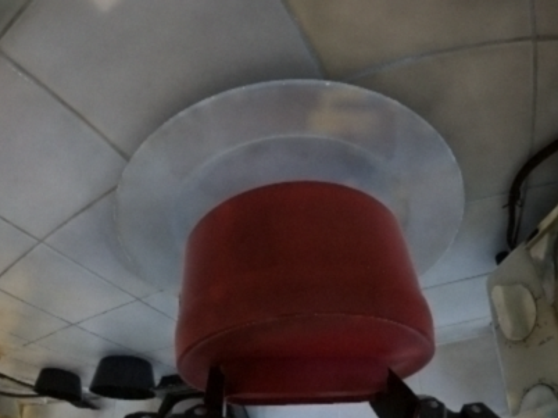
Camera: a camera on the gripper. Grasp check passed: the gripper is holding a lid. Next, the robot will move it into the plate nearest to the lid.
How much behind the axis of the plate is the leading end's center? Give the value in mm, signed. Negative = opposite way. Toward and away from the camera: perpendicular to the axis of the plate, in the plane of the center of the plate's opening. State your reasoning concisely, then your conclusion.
Leading end at (295, 263), plate at (293, 242)
Gap along the axis ≈ 23.5 mm
Pushed straight in, it lands at (291, 230)
Its miss has a component of 12.7 px toward the viewer
Scale that way ≈ 1.06 px/mm
Offset = 12.7 / 1.06 = 12.0 mm
=> -12.0
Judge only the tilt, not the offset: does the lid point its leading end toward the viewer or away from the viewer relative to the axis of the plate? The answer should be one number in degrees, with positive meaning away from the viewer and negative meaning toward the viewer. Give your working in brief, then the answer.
If it were straight, the lid would be seen about 56° from end-on
It's seen about 55° from end-on
Its tail end leans 56 - 55 = 1° toward the viewer, so its leading end points away from the viewer
=> +1
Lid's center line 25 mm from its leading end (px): (299, 304)
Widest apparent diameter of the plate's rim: 336 px
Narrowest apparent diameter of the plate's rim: 221 px
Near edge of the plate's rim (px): (273, 89)
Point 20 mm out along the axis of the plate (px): (296, 270)
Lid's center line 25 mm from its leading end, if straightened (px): (298, 305)
